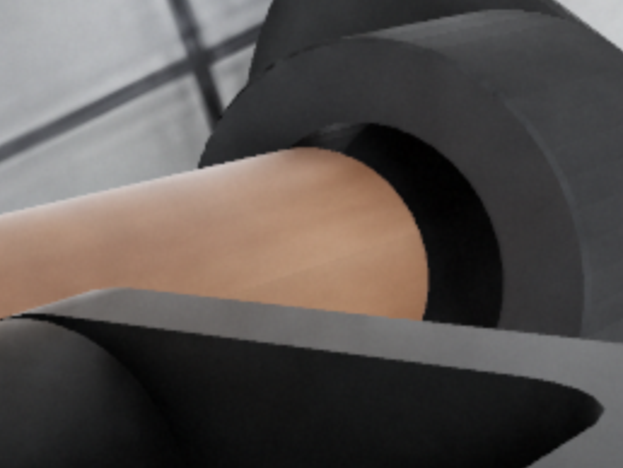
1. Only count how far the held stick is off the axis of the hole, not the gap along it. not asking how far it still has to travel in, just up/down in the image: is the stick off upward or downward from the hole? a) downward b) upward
b
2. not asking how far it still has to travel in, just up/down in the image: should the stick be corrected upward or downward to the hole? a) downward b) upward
a
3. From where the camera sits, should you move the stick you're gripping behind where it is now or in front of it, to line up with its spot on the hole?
In front
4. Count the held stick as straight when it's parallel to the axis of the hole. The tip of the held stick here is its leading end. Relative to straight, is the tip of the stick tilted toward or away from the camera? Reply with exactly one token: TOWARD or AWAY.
AWAY
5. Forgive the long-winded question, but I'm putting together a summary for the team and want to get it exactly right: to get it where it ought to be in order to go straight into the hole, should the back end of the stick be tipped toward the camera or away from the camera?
Away
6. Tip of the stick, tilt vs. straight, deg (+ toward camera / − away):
-3°
